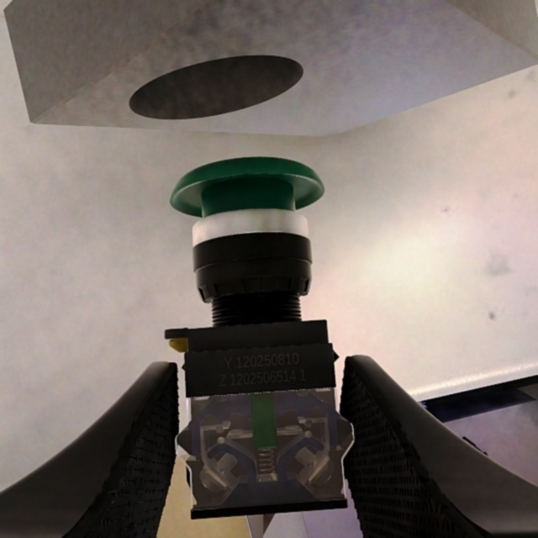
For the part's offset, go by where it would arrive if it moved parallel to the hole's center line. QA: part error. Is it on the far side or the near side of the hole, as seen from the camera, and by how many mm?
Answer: Far side, 2.5 mm
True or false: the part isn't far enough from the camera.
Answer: False
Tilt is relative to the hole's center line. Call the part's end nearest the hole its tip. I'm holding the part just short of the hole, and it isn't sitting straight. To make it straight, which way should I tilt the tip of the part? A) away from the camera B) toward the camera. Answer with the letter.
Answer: B
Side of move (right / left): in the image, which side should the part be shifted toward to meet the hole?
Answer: Left
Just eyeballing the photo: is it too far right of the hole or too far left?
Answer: It's too far right.
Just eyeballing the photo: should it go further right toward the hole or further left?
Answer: It should go further left.
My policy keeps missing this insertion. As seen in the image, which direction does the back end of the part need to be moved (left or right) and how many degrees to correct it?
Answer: Right, 8 degrees
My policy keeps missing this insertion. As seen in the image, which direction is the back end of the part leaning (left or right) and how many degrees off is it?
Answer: Left, 8 degrees
